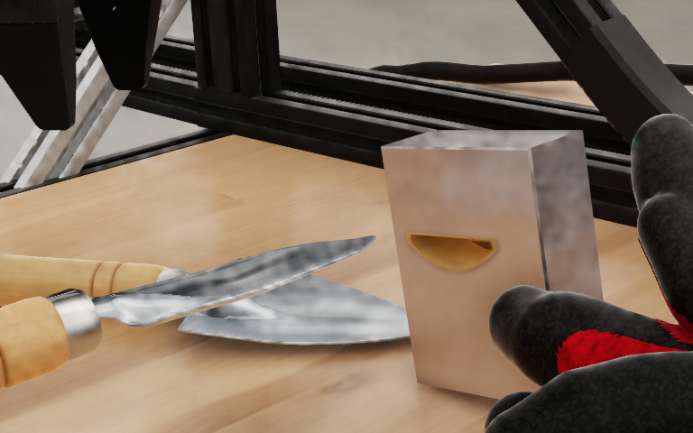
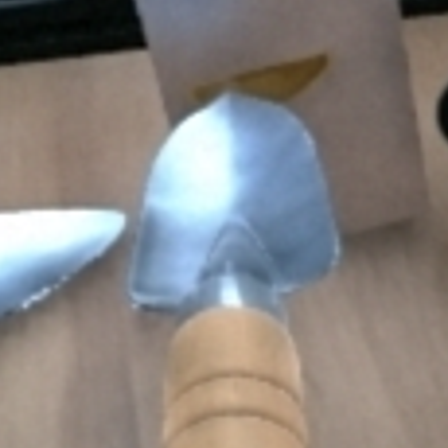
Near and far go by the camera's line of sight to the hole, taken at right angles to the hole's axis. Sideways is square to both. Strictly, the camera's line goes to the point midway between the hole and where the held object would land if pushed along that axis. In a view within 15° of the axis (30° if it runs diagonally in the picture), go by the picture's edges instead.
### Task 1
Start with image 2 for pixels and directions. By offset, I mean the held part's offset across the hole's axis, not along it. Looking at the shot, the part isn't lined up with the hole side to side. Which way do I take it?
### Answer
Right

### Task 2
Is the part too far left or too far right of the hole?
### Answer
left

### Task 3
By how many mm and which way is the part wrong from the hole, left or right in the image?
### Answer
6.5 mm left

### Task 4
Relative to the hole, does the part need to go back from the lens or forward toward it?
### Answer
Back from the lens, 9.7 mm.

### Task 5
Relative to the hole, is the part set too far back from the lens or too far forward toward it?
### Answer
Too far forward toward the lens, 9.7 mm.

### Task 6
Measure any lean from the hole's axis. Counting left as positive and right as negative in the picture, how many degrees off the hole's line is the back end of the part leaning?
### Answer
8°

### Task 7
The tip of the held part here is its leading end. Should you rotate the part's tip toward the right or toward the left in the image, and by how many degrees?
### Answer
Toward the left, 8°

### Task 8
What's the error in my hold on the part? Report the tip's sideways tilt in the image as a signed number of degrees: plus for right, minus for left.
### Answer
8°
